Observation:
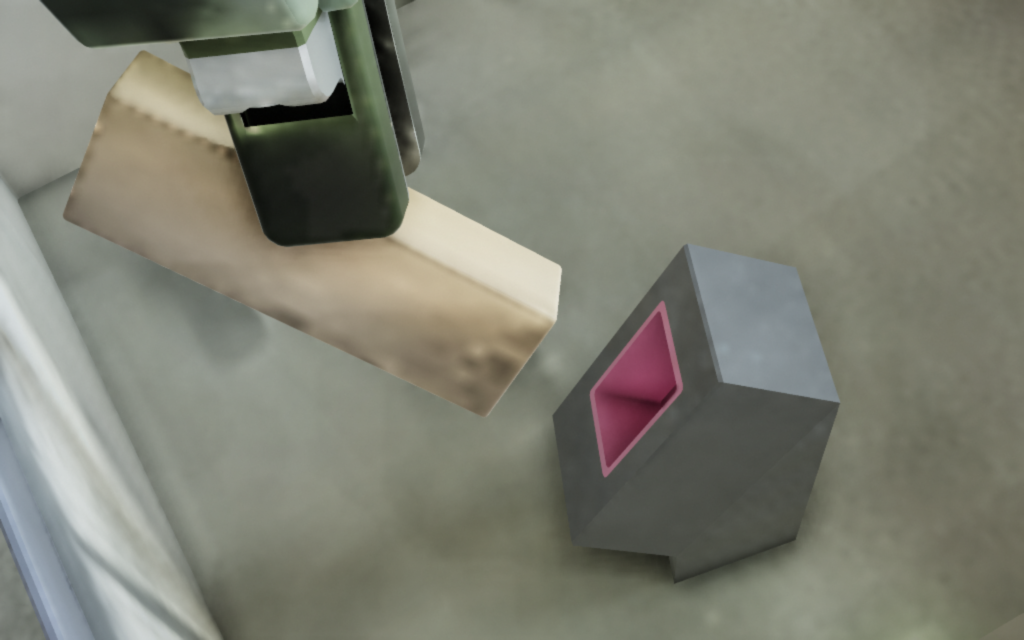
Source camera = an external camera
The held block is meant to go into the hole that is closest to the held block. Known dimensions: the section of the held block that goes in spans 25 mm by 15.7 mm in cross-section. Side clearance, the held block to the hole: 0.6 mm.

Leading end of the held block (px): (524, 343)
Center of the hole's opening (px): (633, 391)
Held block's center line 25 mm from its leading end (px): (390, 278)
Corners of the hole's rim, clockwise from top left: (659, 309), (678, 389), (607, 469), (593, 392)
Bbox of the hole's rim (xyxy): [593, 309, 678, 469]
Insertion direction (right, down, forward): [0.91, 0.17, 0.37]
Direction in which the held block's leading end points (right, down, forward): [0.88, 0.43, 0.23]
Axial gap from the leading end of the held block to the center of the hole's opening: 23.5 mm
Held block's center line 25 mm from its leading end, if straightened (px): (382, 318)
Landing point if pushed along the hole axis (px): (647, 364)
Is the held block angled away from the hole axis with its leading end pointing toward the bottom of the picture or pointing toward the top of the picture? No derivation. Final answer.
Down
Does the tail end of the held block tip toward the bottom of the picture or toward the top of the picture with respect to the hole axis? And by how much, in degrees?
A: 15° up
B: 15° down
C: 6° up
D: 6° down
A
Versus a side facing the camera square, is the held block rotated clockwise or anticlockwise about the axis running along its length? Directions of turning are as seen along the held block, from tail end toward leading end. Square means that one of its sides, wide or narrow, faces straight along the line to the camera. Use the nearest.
Clockwise
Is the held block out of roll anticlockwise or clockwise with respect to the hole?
Anticlockwise
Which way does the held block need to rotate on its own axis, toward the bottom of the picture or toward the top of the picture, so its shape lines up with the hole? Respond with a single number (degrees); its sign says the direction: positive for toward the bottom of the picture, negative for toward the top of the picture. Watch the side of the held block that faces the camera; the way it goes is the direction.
9
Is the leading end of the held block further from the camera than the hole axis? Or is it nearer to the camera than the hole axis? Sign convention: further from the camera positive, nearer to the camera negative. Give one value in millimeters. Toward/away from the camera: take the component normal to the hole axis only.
-3.5
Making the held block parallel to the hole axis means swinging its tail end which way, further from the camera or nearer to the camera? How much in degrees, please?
Nearer, 8°
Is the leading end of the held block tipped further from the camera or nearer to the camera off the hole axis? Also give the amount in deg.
Nearer, 8°
